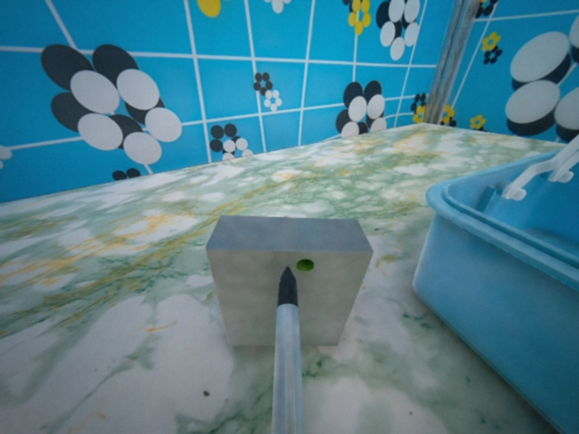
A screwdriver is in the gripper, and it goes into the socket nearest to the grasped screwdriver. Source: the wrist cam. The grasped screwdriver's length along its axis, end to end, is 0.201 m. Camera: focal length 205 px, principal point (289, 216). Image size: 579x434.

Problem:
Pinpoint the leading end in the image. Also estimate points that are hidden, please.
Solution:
(287, 267)
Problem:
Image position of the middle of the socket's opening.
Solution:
(305, 265)
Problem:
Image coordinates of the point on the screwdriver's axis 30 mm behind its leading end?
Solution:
(287, 375)
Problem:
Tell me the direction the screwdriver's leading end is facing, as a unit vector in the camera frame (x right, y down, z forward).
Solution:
[-0.01, -0.58, 0.82]
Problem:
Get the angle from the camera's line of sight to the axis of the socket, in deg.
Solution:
48 degrees
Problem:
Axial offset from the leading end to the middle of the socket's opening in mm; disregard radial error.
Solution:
6.1 mm
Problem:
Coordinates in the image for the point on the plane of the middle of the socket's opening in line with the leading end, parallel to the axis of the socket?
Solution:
(287, 254)
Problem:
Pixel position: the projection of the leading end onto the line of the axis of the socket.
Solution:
(306, 278)
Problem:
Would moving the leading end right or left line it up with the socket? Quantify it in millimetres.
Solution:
right, 6.3 mm
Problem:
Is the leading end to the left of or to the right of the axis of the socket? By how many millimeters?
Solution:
left, 6.3 mm
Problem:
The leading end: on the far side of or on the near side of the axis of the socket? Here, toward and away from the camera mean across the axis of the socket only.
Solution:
near side
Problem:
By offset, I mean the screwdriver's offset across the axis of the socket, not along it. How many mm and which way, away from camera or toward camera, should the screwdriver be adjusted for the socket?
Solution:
6.4 mm away from the camera.
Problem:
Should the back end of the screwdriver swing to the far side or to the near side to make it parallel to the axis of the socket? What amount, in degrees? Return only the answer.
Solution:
near side, 1 degree
